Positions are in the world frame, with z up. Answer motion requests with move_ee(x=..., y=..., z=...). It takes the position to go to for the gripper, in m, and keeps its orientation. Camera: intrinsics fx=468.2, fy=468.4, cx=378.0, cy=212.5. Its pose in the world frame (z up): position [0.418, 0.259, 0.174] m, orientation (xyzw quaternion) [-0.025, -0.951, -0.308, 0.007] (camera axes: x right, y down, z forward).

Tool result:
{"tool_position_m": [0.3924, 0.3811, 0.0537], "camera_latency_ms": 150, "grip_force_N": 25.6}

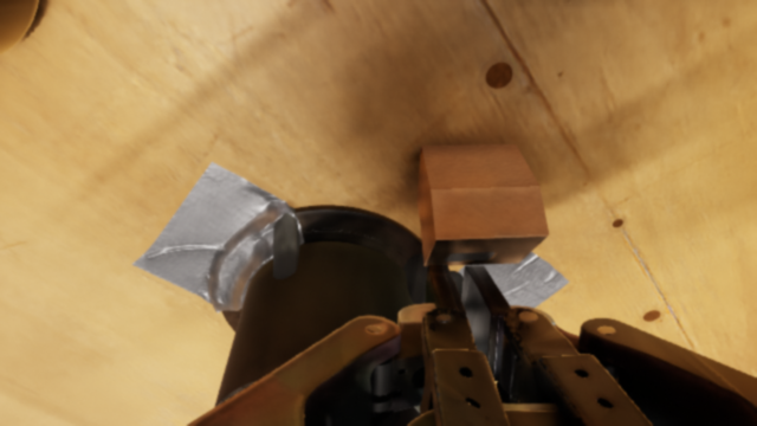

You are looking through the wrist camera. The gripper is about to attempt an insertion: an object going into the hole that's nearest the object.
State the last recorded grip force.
25.6 N
